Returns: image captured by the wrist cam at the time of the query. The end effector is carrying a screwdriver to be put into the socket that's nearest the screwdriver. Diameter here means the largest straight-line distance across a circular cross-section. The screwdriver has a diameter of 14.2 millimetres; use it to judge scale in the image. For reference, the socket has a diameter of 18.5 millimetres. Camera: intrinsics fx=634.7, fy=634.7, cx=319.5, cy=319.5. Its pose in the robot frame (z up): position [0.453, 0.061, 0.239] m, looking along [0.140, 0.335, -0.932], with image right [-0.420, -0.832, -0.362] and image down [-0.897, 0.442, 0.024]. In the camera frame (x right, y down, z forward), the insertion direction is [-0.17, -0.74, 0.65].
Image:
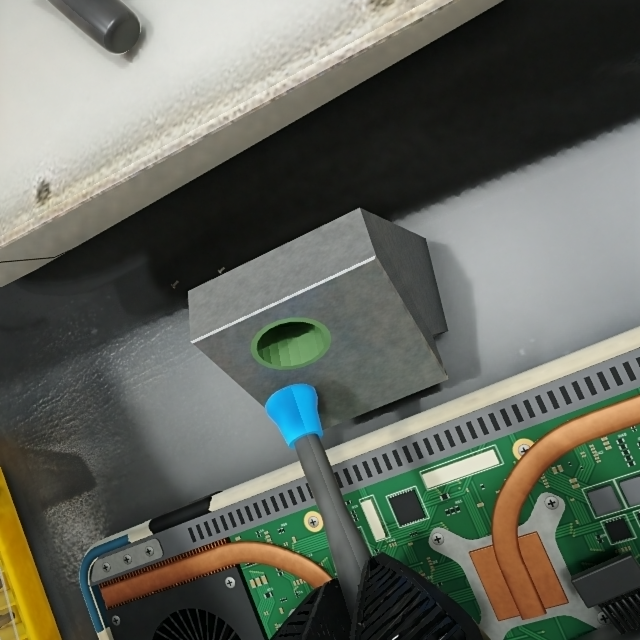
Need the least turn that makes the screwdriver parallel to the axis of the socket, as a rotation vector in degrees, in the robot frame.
[-3, 14, -3]
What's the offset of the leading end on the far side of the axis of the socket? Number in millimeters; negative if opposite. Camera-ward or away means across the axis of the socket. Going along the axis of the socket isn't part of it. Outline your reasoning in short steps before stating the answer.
Leading end at (289, 395), socket at (291, 344)
Gap along the axis ≈ 8.3 mm
Pushed straight in, it lands at (284, 371)
Its miss has a component of 25.4 px farther from the camera
Scale that way ≈ 2.22 px/mm
Offset = 25.4 / 2.22 = 11.4 mm
Answer: +11.4
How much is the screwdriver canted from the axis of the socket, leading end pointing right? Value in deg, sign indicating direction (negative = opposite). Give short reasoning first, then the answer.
Leading end at (289, 395)
30 mm back along its center line: (328, 498)
If it were straight, that would be at (306, 497)
The difference has a component of 22.3 px right
At about 4.07 px/mm, that's 22.3 / 4.07 = 5.5 mm
Its rear end leans asin(5.5 / 30) = 11° that way, so its leading end points left
Answer: -11
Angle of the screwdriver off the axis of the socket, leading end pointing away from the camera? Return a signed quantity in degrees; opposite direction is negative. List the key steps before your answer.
If it were straight, the screwdriver would be seen about 56° from end-on
It's seen about 66° from end-on
Its rear end leans 66 - 56 = 10° farther from the camera, so its leading end points closer to the camera
Answer: -10
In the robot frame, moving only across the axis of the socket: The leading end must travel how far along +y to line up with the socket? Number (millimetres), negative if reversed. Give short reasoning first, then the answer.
Move right ≈ 3.0 mm, along [-0.25, -0.87, -0.42]
Move farther from the camera ≈ -11.4 mm, along [-0.50, 0.48, -0.72]
y: 3.0 × -0.87 + -11.4 × 0.48 = -8.1 mm
Answer: -8.1
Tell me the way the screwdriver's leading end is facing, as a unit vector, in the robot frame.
[0.93, 0.11, -0.35]
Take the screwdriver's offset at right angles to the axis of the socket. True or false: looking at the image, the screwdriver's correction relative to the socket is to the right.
True
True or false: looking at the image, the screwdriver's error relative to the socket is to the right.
False
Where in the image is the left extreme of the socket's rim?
(256, 350)
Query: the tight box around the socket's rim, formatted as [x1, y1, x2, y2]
[257, 321, 325, 366]
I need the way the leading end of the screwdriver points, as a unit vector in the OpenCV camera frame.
[-0.36, -0.80, 0.49]
